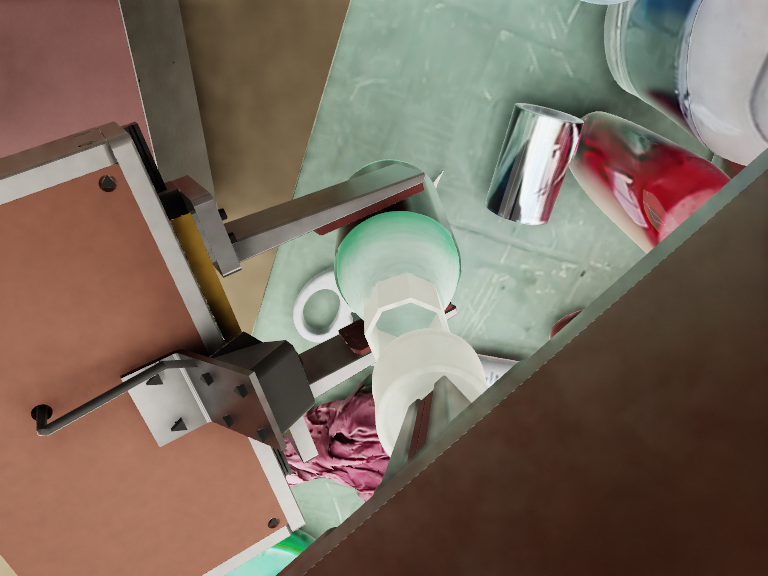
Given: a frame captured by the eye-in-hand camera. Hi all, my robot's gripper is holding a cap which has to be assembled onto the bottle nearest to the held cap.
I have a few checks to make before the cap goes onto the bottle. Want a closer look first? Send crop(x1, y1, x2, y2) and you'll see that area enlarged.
crop(350, 260, 560, 470)
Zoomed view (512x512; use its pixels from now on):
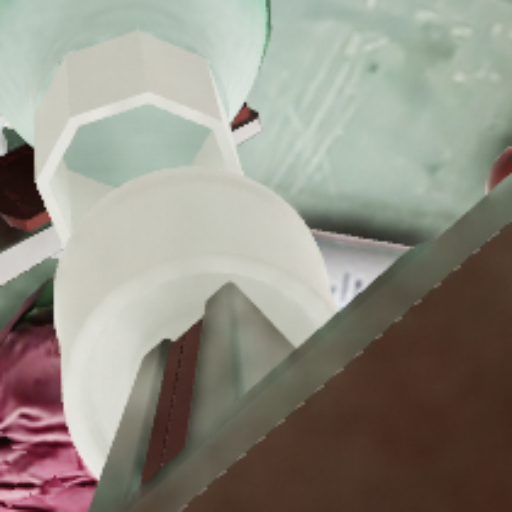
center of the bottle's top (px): (141, 185)
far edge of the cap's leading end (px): (209, 414)
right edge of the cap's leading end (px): (323, 270)
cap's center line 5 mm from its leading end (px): (192, 309)
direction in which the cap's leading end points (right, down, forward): [-0.02, -0.24, 0.97]
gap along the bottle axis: 15.7 mm
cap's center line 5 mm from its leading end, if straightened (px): (193, 318)
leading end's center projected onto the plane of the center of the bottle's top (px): (175, 217)
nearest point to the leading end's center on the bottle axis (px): (152, 258)

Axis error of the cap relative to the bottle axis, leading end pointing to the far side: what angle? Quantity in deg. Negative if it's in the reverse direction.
+13

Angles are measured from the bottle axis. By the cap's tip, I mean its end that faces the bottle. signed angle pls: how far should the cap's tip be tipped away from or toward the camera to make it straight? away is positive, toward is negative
-13°

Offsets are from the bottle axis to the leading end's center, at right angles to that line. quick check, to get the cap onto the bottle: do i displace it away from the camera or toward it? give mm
toward the camera, 5.4 mm

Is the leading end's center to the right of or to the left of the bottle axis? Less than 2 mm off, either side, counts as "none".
right
